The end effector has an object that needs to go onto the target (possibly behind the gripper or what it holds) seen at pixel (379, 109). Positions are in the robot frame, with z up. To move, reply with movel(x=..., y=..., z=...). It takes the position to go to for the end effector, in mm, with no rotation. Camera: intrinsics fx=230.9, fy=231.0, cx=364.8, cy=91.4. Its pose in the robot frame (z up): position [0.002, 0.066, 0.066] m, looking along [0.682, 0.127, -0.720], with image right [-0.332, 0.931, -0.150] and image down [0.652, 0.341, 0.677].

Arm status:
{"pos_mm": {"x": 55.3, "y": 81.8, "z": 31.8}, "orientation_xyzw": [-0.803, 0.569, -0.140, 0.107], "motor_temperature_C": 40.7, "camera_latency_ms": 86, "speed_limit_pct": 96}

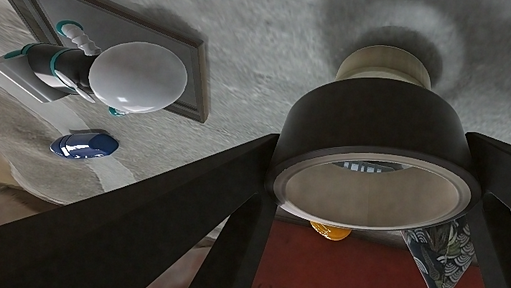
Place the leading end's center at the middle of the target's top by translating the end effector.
movel(x=53.4, y=81.9, z=21.0)

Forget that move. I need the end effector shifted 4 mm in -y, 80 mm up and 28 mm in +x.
movel(x=83.3, y=77.8, z=111.8)
